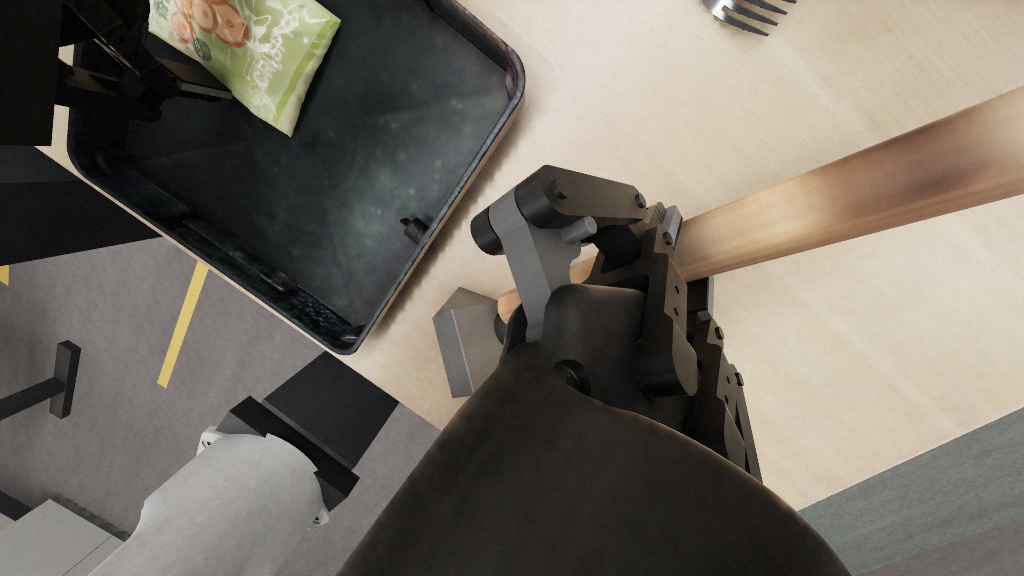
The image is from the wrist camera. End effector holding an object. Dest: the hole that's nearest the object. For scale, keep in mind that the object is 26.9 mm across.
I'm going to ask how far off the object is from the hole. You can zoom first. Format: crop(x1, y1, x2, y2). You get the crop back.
crop(450, 260, 580, 390)
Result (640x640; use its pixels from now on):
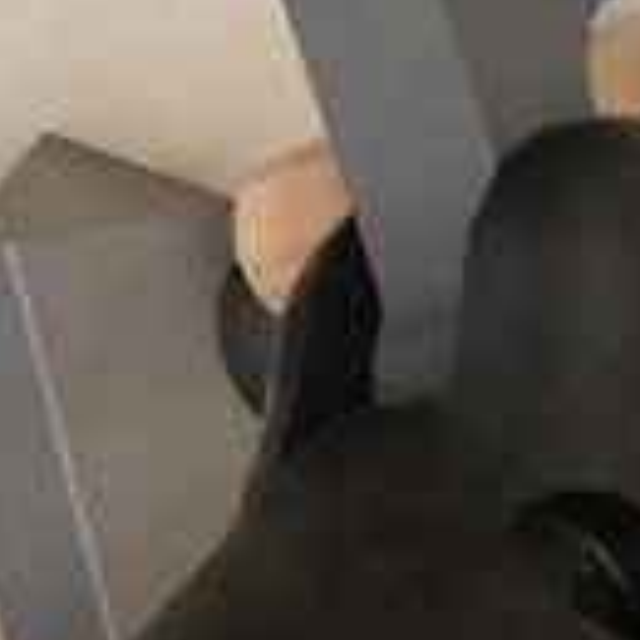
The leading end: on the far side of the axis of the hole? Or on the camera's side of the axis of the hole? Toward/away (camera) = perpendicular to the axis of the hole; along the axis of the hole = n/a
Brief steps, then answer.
Leading end at (297, 243), hole at (292, 337)
Gap along the axis ≈ 10.2 mm
Pushed straight in, it lands at (253, 260)
Its miss has a component of 11.2 px towards the camera
Scale that way ≈ 4.61 px/mm
Offset = 11.2 / 4.61 = 2.4 mm
Answer: Camera's side
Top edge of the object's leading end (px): (270, 160)
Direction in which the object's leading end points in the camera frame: [-0.64, 0.26, 0.72]
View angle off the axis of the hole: 45°
